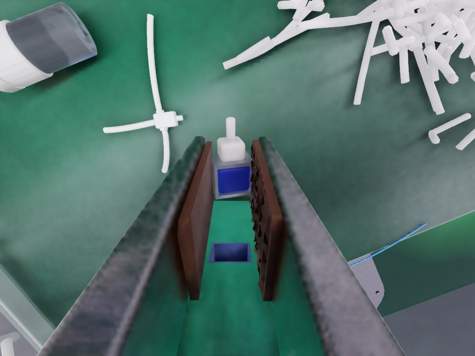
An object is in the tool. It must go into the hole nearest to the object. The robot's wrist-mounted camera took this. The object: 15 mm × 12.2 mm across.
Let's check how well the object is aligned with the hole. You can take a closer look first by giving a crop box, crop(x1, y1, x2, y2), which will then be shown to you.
crop(60, 60, 280, 280)
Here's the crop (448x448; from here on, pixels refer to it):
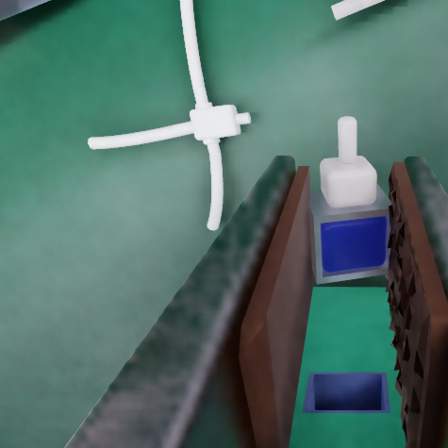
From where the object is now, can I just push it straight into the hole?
No. Swing the object's rear end 13 deg to the far side, pivoting on its leading end. Twist it 15 deg clockwise, as seen from its rear end. Move the object 1.8 mm to the near side. Then slide it straight in.
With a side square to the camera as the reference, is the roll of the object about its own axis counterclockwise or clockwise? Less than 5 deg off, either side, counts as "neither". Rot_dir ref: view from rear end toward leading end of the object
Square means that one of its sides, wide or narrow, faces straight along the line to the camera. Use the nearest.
counterclockwise
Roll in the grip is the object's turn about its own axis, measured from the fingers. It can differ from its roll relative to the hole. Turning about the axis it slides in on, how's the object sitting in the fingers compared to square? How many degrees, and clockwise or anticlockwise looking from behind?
15 degrees anticlockwise
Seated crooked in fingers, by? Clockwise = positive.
-15°
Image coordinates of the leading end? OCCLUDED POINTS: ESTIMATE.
(348, 262)
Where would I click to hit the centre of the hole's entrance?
(347, 391)
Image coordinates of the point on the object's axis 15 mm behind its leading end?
(347, 193)
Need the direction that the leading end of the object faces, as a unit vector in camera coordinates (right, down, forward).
[-0.01, 0.88, 0.48]
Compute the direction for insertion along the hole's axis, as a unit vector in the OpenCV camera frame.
[-0.01, 0.96, 0.28]
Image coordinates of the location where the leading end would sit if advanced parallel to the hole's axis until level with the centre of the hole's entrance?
(348, 386)
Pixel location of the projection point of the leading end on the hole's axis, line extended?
(346, 265)
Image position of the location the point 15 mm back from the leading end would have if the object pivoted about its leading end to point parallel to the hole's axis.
(348, 188)
